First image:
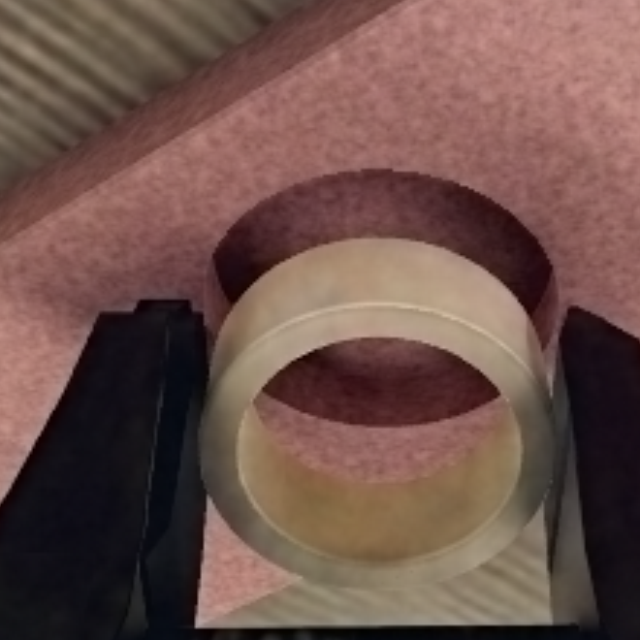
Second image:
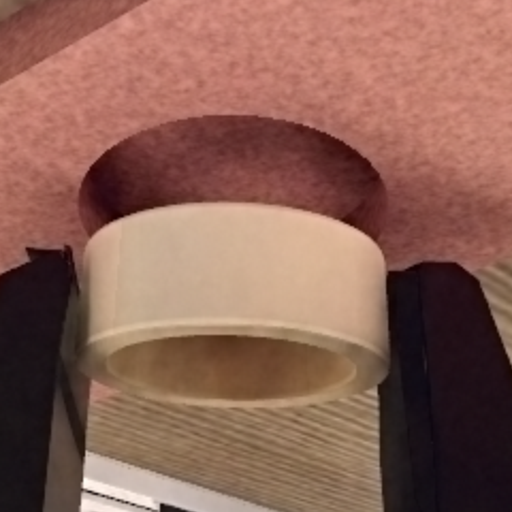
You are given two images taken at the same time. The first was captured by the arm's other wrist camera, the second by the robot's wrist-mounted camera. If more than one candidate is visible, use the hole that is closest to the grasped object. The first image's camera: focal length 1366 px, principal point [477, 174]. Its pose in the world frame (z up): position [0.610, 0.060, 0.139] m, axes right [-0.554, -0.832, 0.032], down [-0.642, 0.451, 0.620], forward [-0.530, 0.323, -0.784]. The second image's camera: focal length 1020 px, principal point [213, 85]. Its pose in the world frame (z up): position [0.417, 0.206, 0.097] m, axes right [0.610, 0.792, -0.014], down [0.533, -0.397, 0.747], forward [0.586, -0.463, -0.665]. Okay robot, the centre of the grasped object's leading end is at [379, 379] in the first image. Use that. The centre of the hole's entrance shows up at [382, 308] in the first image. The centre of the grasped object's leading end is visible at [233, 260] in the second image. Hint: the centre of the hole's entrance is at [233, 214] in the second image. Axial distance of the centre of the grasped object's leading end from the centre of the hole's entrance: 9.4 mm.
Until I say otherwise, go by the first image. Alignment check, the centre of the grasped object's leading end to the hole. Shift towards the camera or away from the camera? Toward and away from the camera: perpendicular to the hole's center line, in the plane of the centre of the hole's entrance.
Towards

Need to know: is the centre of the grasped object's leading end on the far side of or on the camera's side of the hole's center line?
Far side

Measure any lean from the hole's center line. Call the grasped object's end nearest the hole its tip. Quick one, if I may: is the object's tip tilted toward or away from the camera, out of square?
Away

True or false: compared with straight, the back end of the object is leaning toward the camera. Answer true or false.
true
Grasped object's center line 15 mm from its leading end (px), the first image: [379, 457]
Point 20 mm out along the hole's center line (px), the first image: [378, 430]
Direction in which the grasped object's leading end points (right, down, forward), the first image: [-0.06, -0.45, 0.89]
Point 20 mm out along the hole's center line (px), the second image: [232, 341]
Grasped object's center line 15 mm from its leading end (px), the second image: [231, 371]
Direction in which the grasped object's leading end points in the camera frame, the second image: [0.03, -0.86, 0.50]
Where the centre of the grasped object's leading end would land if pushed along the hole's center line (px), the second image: [234, 203]
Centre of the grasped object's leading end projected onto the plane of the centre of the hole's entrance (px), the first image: [381, 324]
